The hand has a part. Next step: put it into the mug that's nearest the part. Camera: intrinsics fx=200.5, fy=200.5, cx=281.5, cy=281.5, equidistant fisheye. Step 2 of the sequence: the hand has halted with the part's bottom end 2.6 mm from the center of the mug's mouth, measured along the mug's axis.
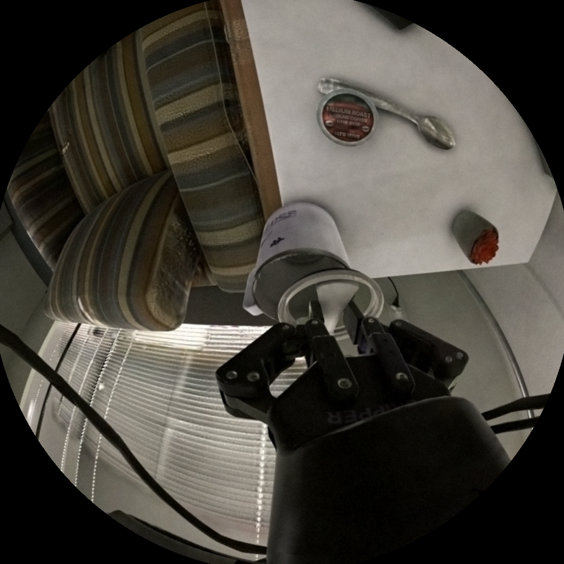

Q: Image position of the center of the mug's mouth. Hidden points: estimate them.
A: (304, 295)
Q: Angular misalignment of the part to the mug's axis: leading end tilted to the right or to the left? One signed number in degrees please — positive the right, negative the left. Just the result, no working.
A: 0
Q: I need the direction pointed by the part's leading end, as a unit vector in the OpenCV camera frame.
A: [0.03, -0.69, 0.73]
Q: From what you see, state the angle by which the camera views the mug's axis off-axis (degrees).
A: 48
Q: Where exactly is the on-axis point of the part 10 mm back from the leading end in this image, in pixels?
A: (331, 314)
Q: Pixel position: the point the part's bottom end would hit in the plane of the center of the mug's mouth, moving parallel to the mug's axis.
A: (330, 302)
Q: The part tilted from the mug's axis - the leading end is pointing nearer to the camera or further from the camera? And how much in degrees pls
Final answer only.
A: 1° further
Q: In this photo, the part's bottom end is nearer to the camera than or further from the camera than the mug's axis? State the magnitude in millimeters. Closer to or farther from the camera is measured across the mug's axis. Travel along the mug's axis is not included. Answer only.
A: 12.8 mm further
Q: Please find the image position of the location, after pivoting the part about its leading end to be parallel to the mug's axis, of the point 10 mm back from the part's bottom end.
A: (331, 314)
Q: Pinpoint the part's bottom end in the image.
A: (330, 305)
